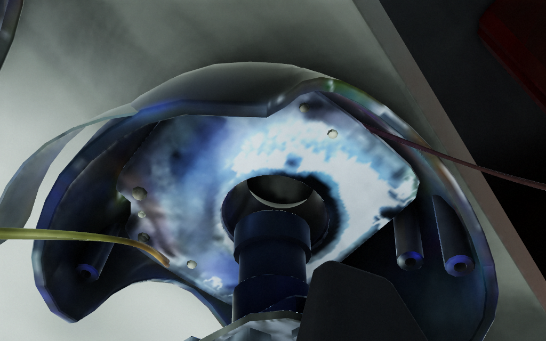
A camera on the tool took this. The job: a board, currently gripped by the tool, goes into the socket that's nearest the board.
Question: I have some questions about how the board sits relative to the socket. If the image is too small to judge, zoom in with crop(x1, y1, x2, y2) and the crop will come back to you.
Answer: crop(180, 111, 410, 341)
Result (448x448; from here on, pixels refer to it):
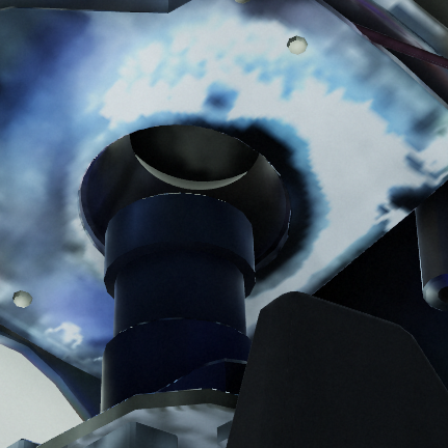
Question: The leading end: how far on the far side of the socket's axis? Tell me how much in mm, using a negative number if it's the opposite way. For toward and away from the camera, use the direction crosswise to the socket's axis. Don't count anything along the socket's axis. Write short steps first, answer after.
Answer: Leading end at (179,231), socket at (184,211)
Gap along the axis ≈ 3.3 mm
Pushed straight in, it lands at (182,212)
Its miss has a component of 0.9 px to the far side
Scale that way ≈ 6.78 px/mm
Offset = 0.9 / 6.78 = 0.1 mm
Answer: 0.1
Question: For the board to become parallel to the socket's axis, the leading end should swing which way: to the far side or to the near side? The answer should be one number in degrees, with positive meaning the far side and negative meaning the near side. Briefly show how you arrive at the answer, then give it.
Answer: If it were straight, the board would be seen about 41° from end-on
It's seen about 57° from end-on
Its rear end leans 57 - 41 = 16° to the far side, so its leading end points to the near side
Answer: 16
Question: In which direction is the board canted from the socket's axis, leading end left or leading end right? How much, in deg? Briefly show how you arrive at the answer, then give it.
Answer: Leading end at (179,231)
20 mm back along its center line: (180,400)
If it were straight, that would be at (158,367)
The difference has a component of 27.1 px right
At about 10.21 px/mm, that's 27.1 / 10.21 = 2.7 mm
Its rear end leans asin(2.7 / 20) = 8° that way, so its leading end points left
Answer: 8° left
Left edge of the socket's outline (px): (78,195)
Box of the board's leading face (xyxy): [106, 189, 252, 269]
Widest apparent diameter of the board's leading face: 145 px
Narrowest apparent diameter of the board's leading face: 80 px
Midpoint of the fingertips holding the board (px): (152,423)
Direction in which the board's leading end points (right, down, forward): [-0.01, -0.78, 0.63]
